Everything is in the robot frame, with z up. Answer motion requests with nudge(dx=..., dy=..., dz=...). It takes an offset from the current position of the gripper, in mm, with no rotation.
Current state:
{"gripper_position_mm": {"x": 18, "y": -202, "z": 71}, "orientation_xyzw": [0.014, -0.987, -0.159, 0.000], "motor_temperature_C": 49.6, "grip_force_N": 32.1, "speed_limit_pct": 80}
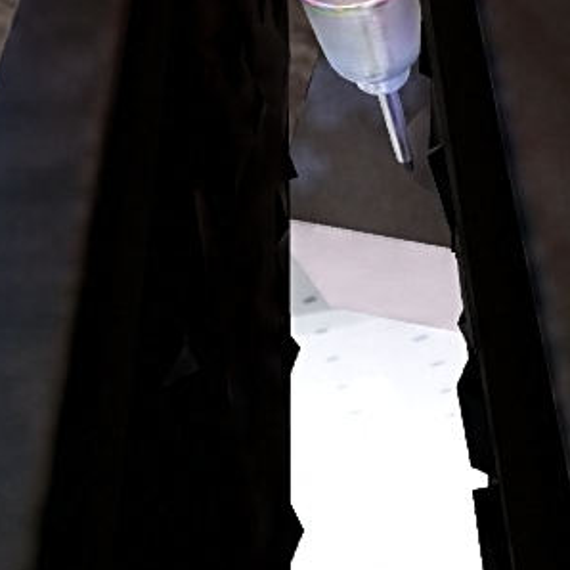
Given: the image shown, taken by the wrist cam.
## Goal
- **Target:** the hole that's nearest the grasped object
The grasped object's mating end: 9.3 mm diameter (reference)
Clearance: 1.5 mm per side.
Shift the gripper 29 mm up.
nudge(dx=0, dy=0, dz=29)
